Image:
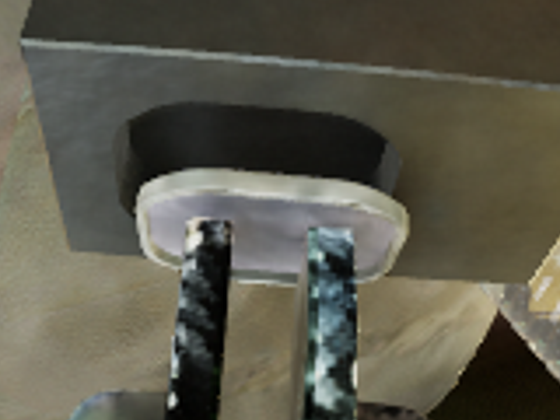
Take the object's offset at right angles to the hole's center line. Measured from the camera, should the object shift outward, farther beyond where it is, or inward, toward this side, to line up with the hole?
Inward
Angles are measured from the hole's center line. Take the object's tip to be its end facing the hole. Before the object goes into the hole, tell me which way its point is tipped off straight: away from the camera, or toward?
Toward
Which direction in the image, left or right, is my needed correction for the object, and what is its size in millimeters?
Left, 2.9 mm
